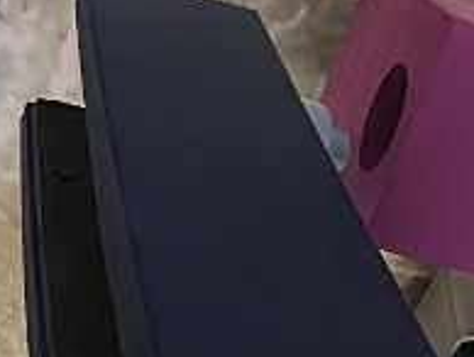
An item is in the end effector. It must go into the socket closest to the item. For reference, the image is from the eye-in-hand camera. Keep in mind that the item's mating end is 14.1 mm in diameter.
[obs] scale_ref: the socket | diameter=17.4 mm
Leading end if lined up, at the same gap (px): (357, 109)
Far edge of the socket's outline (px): (367, 115)
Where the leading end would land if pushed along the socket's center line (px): (362, 166)
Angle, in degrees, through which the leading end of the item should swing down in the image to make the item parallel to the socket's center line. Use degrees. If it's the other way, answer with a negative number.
0.9
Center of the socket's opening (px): (382, 118)
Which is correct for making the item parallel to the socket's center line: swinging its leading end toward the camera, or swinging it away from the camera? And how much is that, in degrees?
7.9° toward
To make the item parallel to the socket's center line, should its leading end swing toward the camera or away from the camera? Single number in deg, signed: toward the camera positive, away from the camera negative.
7.9
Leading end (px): (338, 158)
